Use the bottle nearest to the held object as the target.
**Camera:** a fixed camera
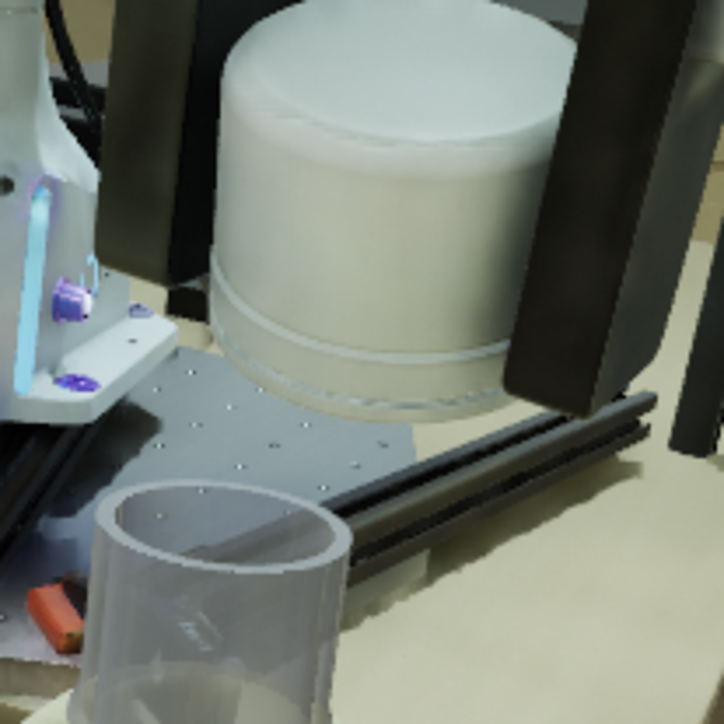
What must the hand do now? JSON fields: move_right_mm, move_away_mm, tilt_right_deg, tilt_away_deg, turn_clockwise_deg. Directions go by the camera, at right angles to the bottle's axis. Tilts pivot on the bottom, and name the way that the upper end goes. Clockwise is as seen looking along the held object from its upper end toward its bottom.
{"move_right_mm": -12.6, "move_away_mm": 6.4, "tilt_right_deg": 5, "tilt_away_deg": 20, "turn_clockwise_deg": 0}
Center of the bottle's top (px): [226, 522]
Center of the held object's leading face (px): [391, 321]
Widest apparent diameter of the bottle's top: 257 px
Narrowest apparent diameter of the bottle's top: 90 px
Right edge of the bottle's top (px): [355, 539]
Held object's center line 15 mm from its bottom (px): [404, 161]
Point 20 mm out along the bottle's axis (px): [249, 317]
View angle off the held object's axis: 57°
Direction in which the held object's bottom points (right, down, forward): [-0.04, 0.70, 0.71]
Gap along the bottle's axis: 22.9 mm
